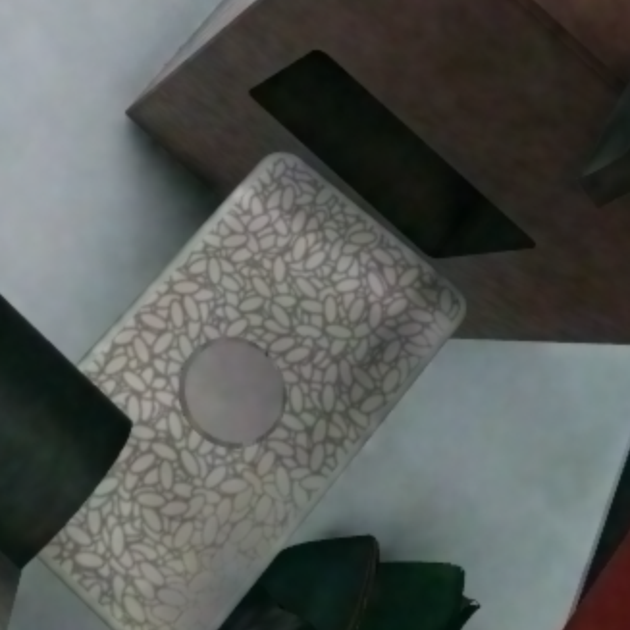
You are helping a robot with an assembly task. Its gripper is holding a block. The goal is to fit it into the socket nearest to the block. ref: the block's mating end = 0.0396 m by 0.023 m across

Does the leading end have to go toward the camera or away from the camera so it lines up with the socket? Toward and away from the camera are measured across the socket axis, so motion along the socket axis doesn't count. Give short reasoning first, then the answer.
Leading end at x=352, y=233, socket at x=380, y=162
Gap along the axis ≈ 8.9 mm
Pushed straight in, it lands at x=381, y=194
Its miss has a component of 25.8 px away from the camera
Scale that way ≈ 2.65 px/mm
Offset = 25.8 / 2.65 = 9.7 mm
Final answer: Toward
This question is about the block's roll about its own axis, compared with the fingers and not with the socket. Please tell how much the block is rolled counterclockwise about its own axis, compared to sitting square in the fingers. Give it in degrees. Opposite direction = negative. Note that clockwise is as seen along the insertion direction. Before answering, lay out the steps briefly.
Across its leading end, its midline runs from x=267, y=162 to x=442, y=307
Square in the fingers, that would run from x=273, y=158 to x=431, y=308
So it's rolled about 11° counterclockwise
Final answer: 11
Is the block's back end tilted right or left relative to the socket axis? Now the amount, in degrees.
Left, 2 degrees
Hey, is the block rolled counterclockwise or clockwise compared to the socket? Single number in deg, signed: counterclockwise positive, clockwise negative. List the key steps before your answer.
Across its leading end, its midline runs from x=267, y=162 to x=442, y=307
Matched to the socket, that would run from x=273, y=158 to x=431, y=308
So it's rolled about 11° counterclockwise
Final answer: 11
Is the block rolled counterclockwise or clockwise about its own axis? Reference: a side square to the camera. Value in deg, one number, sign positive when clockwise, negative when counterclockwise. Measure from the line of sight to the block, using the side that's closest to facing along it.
8
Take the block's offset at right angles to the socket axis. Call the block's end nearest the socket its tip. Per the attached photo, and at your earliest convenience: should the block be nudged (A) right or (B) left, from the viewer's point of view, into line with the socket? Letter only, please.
B
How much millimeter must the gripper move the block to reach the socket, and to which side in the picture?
3.3 mm to the left
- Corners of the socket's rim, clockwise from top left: x=245, y=92, x=319, y=46, x=541, y=247, x=431, y=259
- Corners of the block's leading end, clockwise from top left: x=285, y=142, x=475, y=298, x=413, y=315, x=251, y=179
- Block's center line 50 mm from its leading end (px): x=164, y=465
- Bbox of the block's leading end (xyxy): [251, 142, 475, 315]
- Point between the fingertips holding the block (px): x=123, y=477
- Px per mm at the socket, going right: 6.4
